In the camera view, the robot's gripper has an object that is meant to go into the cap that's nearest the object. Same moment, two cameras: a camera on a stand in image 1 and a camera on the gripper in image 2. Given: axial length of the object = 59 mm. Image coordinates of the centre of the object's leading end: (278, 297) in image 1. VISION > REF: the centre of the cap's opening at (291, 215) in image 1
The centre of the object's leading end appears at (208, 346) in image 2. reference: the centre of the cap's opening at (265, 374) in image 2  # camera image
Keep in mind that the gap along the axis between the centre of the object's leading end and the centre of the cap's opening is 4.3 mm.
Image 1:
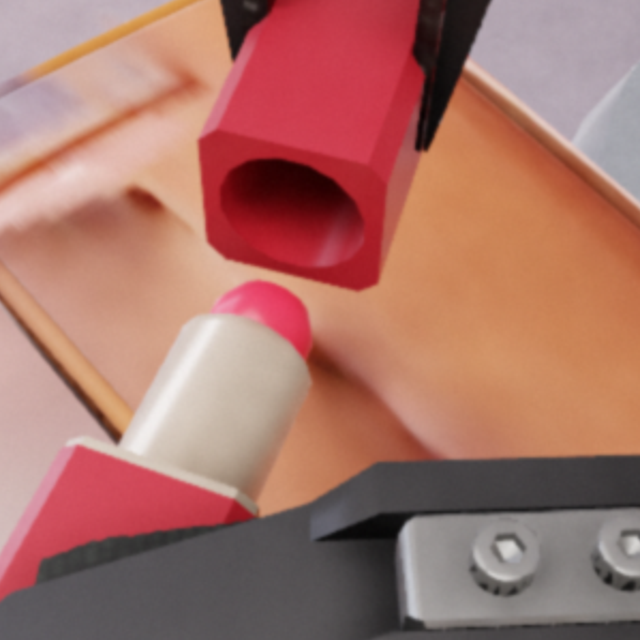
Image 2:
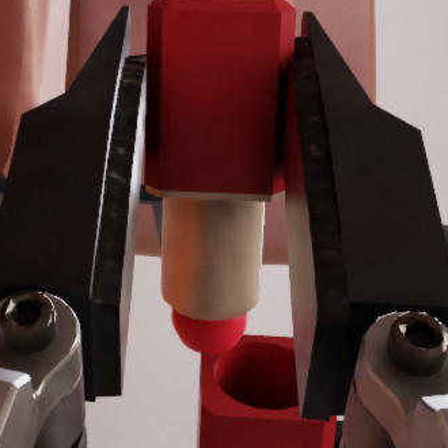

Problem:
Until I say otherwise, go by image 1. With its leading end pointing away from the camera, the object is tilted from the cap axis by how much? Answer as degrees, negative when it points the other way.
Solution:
-1.8
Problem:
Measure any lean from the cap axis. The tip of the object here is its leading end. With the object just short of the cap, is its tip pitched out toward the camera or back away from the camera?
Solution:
Out toward the camera
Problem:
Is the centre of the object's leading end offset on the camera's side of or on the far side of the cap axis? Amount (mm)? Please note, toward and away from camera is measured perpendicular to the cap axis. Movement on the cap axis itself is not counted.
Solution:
9.1 mm to the far side
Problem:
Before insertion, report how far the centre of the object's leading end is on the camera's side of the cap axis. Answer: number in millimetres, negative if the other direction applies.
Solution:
-9.1
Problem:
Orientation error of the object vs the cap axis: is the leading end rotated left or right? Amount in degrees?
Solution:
4.6° right
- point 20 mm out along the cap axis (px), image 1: (234, 358)
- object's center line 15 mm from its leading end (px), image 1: (226, 400)
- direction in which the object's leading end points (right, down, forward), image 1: [0.34, -0.80, 0.49]
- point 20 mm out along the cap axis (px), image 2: (273, 265)
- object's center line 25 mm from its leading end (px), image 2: (213, 200)
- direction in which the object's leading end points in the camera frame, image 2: [-0.01, 0.97, 0.23]
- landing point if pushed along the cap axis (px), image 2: (207, 369)
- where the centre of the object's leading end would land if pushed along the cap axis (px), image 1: (289, 269)
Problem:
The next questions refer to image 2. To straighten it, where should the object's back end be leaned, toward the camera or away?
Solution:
It should be leaned toward the camera.
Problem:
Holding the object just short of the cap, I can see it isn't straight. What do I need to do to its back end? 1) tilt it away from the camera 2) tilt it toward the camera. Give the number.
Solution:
2
